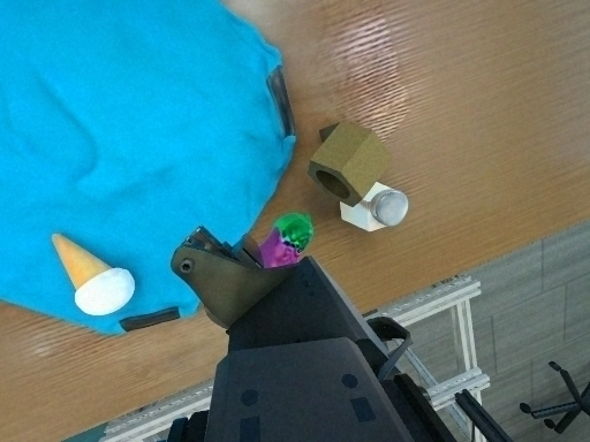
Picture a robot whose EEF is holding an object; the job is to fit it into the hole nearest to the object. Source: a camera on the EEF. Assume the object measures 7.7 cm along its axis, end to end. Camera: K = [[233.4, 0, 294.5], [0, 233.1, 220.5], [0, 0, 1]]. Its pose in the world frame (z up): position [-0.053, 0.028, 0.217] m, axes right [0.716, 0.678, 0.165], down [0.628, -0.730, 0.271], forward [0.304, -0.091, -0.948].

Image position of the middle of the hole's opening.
(332, 185)
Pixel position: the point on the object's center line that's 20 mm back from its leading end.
(290, 236)
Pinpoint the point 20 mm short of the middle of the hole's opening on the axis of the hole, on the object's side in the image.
(315, 207)
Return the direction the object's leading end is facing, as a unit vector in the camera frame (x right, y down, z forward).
[0.67, -0.73, 0.13]
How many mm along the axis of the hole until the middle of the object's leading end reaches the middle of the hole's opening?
25.6 mm
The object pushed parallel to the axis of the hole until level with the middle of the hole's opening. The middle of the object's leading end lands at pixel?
(331, 187)
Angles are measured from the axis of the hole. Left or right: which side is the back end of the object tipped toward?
Left
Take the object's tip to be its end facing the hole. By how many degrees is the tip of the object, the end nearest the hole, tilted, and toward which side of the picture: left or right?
4° to the right
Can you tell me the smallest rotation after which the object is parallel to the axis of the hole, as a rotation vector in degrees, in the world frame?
[-2, 1, 3]
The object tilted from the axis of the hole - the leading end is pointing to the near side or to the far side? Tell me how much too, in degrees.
1° to the near side
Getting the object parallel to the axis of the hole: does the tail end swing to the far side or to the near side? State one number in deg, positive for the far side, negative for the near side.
-1
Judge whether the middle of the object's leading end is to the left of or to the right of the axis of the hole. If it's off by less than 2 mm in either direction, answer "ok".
ok
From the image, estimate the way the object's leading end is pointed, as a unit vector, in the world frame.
[0.06, 0.98, -0.21]
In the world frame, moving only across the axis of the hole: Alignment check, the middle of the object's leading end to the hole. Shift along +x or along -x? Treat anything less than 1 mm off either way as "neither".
-x
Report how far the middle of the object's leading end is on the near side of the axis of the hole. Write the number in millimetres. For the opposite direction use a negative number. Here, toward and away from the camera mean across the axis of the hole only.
-5.0
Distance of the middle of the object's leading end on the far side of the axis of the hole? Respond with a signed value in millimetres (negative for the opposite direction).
5.0
